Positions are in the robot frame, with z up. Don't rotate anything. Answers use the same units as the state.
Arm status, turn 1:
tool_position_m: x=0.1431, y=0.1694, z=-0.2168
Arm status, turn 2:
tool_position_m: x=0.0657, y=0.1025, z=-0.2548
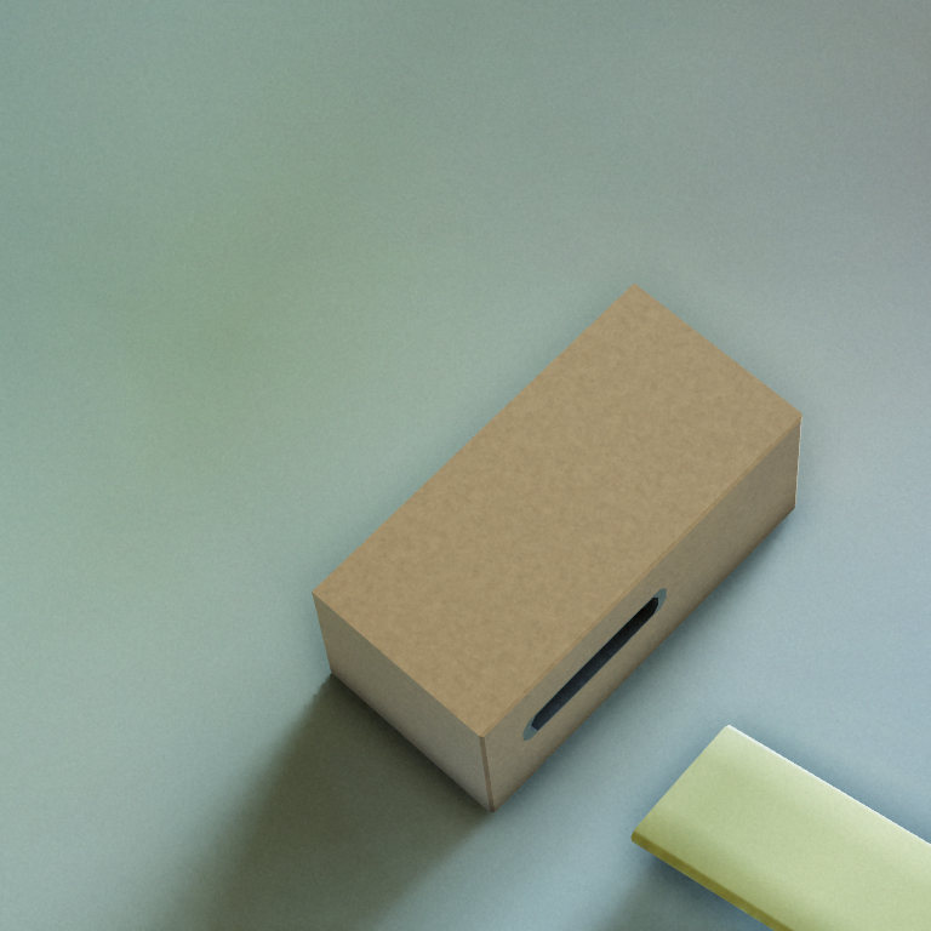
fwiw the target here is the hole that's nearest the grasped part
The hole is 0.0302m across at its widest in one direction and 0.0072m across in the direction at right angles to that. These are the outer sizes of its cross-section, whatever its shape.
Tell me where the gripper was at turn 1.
x=0.1431, y=0.1694, z=-0.2168
